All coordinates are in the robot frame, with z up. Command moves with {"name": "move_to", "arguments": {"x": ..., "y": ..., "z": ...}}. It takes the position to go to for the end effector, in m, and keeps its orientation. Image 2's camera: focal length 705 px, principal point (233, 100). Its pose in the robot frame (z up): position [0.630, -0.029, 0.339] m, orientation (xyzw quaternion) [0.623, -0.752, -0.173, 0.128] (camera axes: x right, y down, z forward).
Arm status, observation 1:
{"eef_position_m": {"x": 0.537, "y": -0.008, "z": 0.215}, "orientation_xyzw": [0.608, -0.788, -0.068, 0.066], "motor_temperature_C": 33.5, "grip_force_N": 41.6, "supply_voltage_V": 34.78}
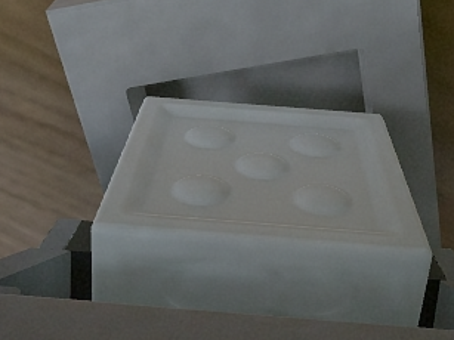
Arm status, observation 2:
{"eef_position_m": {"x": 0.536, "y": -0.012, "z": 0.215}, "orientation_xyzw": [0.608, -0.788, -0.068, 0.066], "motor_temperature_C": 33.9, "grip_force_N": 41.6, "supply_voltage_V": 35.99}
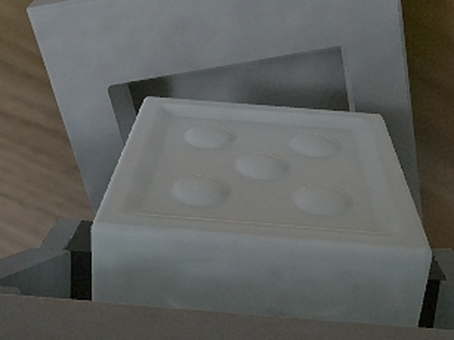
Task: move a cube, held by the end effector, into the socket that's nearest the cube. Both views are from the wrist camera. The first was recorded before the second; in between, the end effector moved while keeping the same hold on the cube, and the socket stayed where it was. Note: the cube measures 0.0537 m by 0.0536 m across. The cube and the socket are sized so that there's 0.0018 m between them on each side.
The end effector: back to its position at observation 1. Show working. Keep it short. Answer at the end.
Now at {"x": 0.536, "y": -0.012, "z": 0.215}
Move by {"x": 0.001, "y": 0.004, "z": 0.000}
x: 0.536 + 0.001 = 0.537
y: -0.012 + 0.004 = -0.008
z: 0.215 + 0.000 = 0.215
Answer: {"name": "move_to", "arguments": {"x": 0.537, "y": -0.008, "z": 0.215}}
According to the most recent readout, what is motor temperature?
33.9 C
